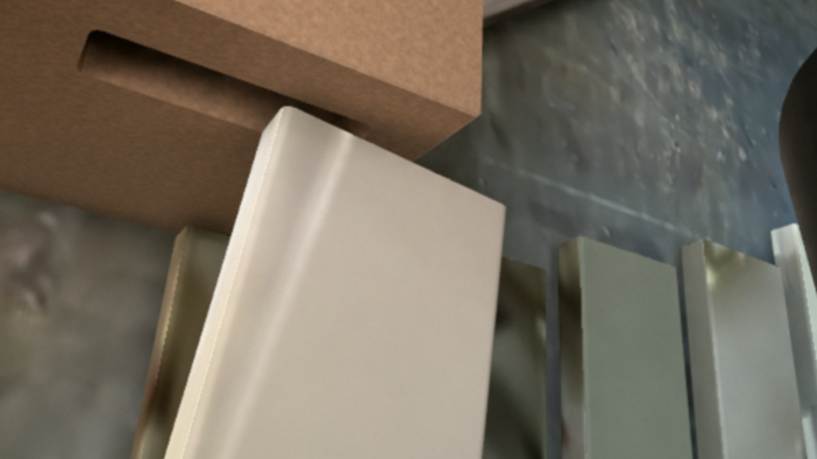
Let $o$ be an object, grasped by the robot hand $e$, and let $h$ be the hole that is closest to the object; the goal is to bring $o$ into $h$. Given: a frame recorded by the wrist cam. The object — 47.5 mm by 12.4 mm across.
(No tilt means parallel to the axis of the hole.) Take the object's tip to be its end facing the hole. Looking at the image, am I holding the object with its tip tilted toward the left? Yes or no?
No
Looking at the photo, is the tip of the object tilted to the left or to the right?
To the right.
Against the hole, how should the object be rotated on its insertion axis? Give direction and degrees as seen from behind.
Clockwise 2°
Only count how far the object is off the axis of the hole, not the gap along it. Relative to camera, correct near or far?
Near
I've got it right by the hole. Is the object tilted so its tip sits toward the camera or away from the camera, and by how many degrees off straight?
Tip away from the camera, 6°
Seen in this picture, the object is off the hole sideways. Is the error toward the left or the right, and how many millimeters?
Toward the right, 29 mm
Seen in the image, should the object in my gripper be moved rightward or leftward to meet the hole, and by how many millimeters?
Leftward, 29 mm
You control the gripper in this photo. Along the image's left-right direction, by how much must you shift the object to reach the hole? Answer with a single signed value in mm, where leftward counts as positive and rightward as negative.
+29 mm
